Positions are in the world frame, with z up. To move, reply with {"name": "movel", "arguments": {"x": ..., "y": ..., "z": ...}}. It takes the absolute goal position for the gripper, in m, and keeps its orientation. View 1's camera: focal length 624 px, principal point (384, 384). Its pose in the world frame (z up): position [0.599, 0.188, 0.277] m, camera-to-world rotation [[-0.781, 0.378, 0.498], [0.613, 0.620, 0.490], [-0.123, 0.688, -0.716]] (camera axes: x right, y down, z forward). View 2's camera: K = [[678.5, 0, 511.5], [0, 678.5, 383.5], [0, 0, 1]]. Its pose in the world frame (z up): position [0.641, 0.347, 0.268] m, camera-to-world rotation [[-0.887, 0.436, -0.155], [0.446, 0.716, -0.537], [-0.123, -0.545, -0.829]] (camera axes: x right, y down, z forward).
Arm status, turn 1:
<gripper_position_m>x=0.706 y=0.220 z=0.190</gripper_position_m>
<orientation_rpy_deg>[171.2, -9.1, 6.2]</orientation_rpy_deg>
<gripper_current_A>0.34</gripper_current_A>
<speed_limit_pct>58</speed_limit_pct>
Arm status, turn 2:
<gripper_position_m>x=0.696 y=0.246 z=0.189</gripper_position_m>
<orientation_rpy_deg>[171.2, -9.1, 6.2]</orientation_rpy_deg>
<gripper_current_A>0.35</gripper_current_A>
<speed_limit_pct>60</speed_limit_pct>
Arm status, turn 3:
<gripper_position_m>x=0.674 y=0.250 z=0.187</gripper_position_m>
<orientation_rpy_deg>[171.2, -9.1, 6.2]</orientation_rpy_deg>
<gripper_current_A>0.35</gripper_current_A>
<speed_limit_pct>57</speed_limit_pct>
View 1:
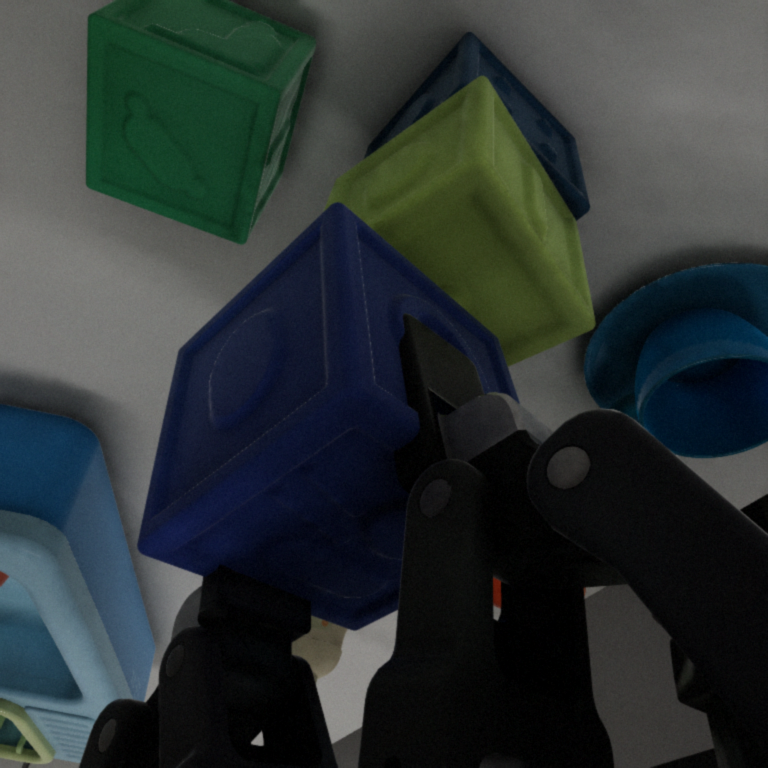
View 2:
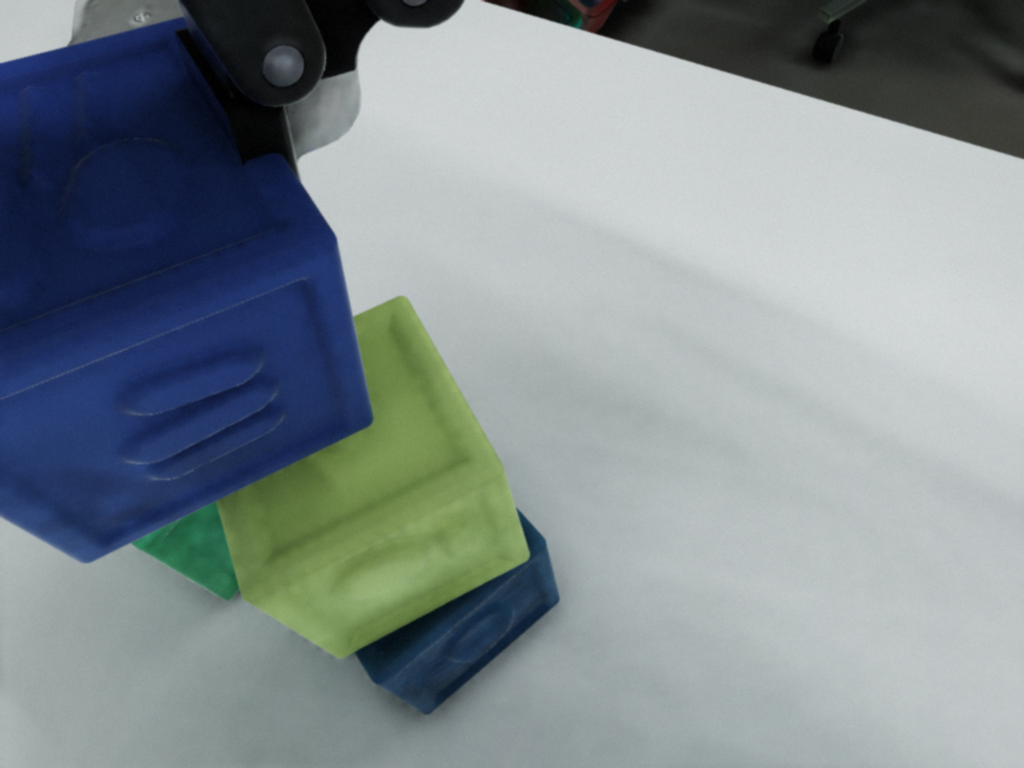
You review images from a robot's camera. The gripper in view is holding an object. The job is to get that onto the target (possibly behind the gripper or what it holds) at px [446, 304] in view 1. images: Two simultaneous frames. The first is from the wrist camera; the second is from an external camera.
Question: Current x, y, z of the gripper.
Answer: x=0.674 y=0.250 z=0.187
